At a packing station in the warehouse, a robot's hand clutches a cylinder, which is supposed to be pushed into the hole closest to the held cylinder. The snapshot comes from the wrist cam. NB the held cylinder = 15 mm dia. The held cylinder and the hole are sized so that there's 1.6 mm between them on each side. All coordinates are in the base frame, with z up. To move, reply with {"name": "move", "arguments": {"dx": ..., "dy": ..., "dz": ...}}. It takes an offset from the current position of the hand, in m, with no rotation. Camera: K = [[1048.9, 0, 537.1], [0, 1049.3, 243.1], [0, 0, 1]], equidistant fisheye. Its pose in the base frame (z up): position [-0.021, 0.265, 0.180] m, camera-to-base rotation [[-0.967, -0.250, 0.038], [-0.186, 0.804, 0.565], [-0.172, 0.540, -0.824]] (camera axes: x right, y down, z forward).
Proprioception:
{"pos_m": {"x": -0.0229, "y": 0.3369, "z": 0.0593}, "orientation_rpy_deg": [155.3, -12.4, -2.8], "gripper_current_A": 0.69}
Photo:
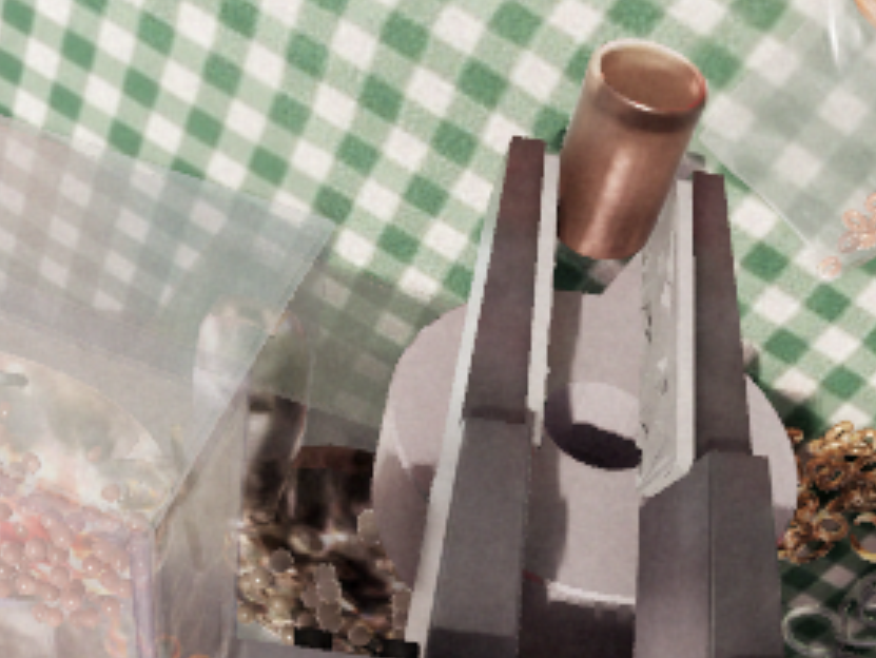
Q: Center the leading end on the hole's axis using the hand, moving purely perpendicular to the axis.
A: {"name": "move", "arguments": {"dx": -0.0101, "dy": 0.0005, "dz": 0.0055}}

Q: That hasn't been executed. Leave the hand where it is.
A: {"name": "move", "arguments": {"dx": 0.0000, "dy": 0.0000, "dz": 0.0000}}
